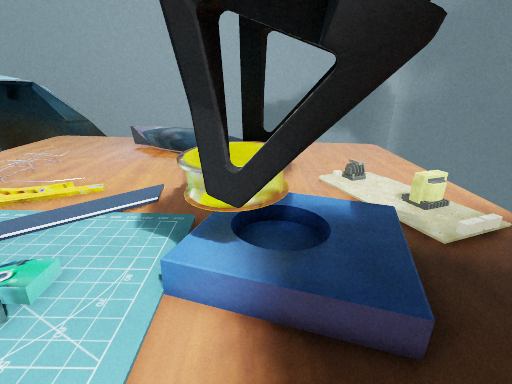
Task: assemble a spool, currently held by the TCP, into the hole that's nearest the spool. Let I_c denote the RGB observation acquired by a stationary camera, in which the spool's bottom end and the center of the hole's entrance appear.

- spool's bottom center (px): (236, 188)
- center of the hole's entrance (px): (280, 224)
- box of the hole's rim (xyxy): [230, 204, 330, 250]
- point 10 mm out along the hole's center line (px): (281, 206)
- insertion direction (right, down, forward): [-0.03, 0.94, 0.35]
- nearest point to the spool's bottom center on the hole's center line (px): (282, 185)
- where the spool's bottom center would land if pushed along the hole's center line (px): (236, 228)
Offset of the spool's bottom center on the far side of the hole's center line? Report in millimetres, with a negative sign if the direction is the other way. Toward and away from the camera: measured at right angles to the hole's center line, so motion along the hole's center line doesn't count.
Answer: -6.4
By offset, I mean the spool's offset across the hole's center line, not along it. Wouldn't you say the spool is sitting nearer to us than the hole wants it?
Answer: Yes
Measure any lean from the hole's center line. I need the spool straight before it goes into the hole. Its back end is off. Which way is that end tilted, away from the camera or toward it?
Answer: Toward the camera.
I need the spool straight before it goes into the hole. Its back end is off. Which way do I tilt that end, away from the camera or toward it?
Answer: Away from the camera.
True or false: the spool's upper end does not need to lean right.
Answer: false
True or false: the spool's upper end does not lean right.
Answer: true
